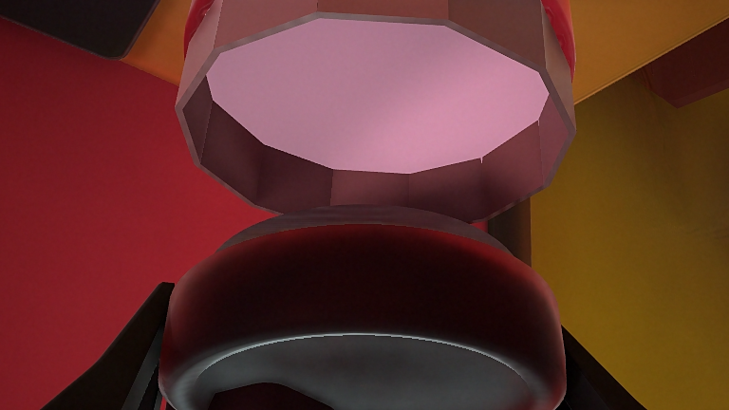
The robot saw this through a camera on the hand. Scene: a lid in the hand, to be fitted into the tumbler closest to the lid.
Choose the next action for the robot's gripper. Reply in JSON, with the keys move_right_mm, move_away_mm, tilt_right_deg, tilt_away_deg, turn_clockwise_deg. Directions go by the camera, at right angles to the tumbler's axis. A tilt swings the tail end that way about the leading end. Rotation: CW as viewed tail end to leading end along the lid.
{"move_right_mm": 0.6, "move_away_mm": -33.3, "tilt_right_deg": -1, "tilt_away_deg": 5, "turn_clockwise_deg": 0}
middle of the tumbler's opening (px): (373, 148)
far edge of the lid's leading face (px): (361, 352)
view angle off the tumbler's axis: 57°
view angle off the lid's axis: 63°
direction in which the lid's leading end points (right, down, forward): [0.02, -0.83, 0.56]
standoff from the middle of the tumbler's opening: 1.7 cm
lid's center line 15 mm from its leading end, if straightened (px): (360, 355)
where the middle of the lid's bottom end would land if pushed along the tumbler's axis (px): (367, 223)
